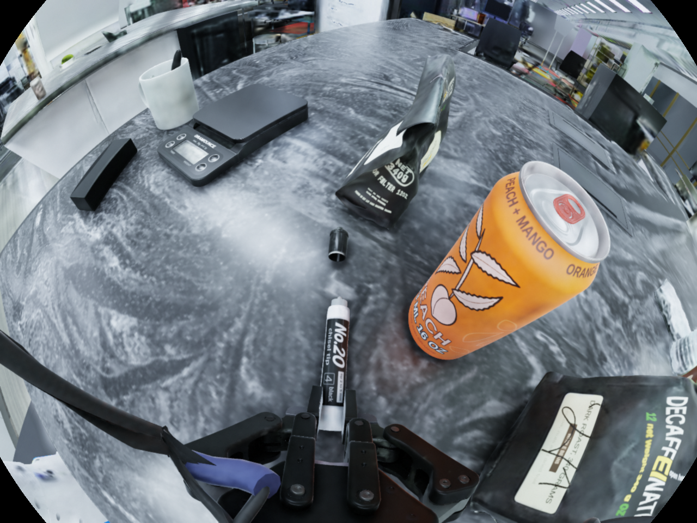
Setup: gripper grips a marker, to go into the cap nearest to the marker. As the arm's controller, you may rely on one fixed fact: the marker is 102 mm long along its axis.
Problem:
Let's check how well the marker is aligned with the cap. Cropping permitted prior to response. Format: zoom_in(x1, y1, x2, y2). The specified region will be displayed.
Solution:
zoom_in(270, 230, 410, 370)
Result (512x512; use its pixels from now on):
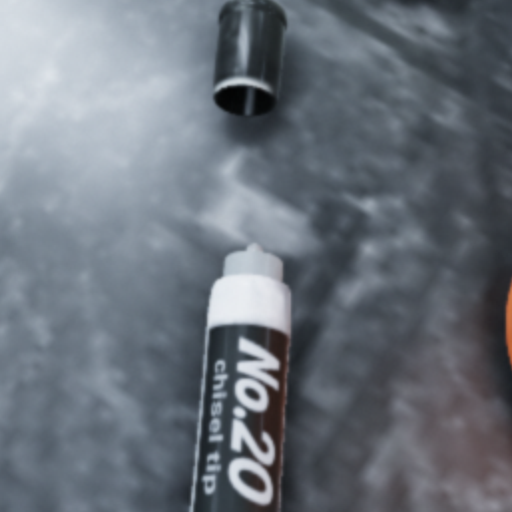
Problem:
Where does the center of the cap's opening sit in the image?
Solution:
(244, 100)
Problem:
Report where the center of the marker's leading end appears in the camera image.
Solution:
(255, 244)
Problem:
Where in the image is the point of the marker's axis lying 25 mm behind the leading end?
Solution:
(246, 353)
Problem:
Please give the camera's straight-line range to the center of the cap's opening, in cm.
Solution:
23.8 cm
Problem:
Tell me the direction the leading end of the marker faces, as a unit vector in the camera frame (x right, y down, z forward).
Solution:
[0.06, -0.85, 0.52]
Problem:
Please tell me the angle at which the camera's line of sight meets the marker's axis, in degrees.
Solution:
66
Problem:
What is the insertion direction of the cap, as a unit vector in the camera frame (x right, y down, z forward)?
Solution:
[0.06, -0.86, 0.50]
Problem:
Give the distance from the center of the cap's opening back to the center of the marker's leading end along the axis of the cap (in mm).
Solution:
37.2
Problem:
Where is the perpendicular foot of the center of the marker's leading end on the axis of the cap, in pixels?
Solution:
(230, 246)
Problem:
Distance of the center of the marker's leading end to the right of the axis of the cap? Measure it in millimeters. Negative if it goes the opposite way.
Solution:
5.3
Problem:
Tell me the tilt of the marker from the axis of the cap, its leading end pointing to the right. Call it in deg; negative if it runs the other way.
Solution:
0
